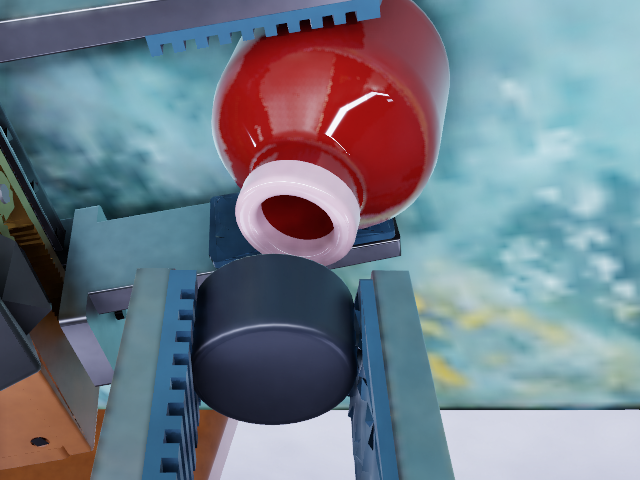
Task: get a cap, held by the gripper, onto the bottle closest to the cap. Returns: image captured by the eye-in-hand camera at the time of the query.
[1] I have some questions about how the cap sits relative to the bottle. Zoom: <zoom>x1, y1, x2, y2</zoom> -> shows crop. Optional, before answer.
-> <zoom>160, 70, 480, 390</zoom>
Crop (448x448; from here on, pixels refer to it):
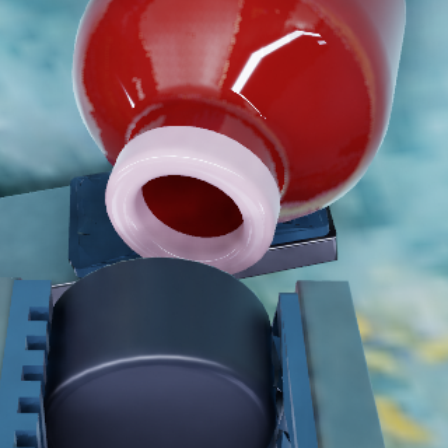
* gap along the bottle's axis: 17 mm
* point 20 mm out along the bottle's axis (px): x=145, y=346
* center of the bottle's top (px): x=186, y=221
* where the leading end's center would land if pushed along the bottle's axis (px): x=192, y=231
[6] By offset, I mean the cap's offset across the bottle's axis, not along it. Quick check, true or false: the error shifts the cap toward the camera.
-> False
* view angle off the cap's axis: 48 degrees
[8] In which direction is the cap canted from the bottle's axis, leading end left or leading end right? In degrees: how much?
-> left, 13 degrees
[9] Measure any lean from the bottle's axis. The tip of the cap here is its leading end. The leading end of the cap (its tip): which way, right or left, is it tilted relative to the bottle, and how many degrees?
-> Left, 13°
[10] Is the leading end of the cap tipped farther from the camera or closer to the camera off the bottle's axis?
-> farther
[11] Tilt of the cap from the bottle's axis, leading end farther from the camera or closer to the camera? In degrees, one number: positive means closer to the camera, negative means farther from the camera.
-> -7
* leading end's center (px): x=159, y=336
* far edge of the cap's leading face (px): x=139, y=406
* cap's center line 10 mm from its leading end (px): x=158, y=405
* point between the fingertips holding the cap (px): x=158, y=353
